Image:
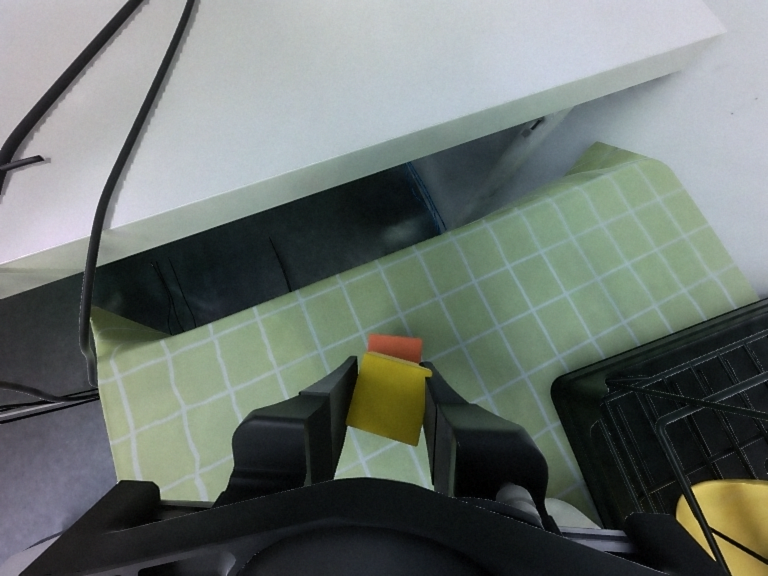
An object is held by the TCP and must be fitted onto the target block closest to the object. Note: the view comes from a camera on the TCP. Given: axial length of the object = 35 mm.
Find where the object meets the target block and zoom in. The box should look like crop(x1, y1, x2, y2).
crop(310, 300, 480, 470)
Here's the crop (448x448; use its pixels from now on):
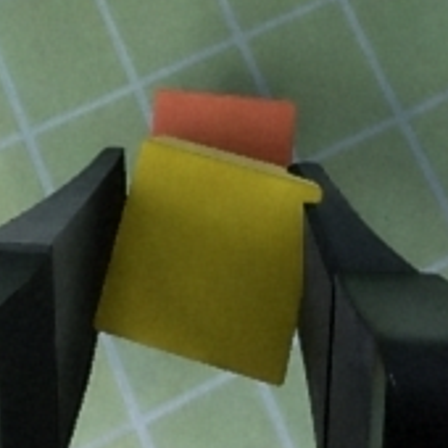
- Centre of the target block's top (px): (220, 169)
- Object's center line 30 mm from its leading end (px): (210, 252)

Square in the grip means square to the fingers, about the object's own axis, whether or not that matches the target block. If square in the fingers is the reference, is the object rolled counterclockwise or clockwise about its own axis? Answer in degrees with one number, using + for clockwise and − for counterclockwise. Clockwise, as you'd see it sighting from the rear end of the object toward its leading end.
12
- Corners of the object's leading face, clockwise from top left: (161, 134), (303, 172), (270, 326), (122, 281)

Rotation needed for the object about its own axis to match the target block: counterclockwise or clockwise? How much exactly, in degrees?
Counterclockwise, 9°

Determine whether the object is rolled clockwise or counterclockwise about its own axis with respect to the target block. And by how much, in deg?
Clockwise, 9°
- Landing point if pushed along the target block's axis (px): (212, 223)

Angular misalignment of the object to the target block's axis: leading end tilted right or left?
Right

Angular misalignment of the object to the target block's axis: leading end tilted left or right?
Right
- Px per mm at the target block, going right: 4.2

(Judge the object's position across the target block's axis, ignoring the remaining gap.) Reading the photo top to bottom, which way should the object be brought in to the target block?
Toward the top

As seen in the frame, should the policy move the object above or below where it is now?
Above
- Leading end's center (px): (214, 226)
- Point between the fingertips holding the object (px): (212, 204)
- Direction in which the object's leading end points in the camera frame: [0.05, 0.23, 0.97]

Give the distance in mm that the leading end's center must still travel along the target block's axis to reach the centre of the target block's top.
Unclear when looking along the axis: probably 0 to 14 mm. A side view would help.
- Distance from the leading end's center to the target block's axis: 12.4 mm
